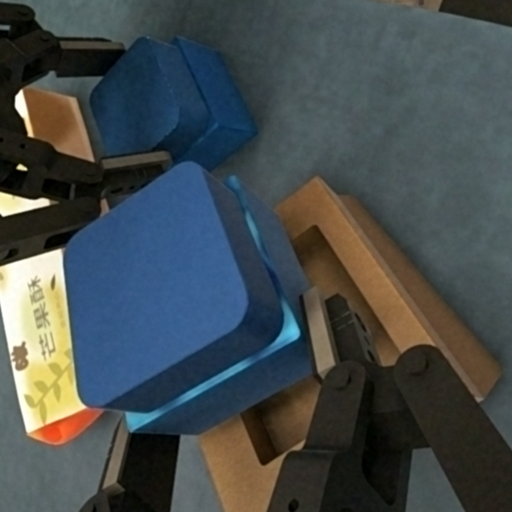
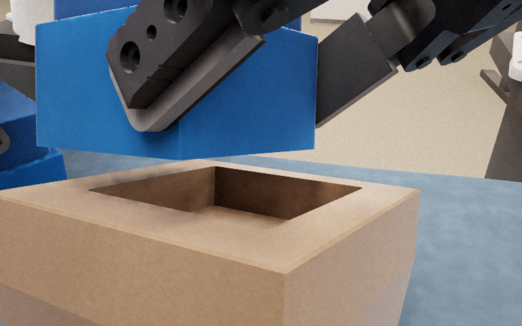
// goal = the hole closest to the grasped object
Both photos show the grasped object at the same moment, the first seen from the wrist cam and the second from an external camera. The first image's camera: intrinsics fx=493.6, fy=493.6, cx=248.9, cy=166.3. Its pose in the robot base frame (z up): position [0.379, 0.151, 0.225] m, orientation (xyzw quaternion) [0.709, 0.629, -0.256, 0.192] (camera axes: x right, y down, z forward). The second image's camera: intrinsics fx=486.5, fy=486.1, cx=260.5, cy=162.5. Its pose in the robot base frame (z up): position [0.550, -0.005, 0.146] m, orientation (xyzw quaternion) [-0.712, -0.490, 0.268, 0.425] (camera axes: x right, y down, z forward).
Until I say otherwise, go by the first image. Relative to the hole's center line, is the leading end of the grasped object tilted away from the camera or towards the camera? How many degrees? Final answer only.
0 degrees
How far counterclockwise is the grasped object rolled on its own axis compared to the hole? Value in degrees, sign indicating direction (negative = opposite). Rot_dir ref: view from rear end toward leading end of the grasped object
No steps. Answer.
-5
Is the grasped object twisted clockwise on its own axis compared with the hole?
yes
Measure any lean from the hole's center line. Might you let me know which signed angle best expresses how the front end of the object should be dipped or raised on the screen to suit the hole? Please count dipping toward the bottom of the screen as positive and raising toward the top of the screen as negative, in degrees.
-3°
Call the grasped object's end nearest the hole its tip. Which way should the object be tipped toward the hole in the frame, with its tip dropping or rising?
rising
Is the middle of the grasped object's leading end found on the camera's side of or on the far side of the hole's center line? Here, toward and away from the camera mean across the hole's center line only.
far side
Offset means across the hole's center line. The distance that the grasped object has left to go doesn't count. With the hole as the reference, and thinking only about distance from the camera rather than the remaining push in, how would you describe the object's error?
Further from the camera than the target
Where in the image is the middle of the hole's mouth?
(290, 336)
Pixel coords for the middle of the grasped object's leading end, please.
(238, 316)
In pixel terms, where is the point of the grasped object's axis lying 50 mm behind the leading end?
(161, 282)
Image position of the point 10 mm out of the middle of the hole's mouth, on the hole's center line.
(279, 333)
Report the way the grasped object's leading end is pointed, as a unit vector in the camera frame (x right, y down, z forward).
[0.47, 0.45, 0.76]
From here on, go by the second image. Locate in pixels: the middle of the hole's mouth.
(233, 188)
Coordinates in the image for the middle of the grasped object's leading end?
(181, 147)
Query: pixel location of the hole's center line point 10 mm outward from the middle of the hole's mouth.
(234, 158)
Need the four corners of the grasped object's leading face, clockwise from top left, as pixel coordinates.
(34, 146), (182, 140), (316, 149), (178, 160)
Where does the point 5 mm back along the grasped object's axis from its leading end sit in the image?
(181, 132)
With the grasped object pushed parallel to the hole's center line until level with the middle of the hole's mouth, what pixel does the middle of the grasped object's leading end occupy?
(180, 187)
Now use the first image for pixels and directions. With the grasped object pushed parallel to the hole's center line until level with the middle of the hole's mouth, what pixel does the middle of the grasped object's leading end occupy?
(254, 321)
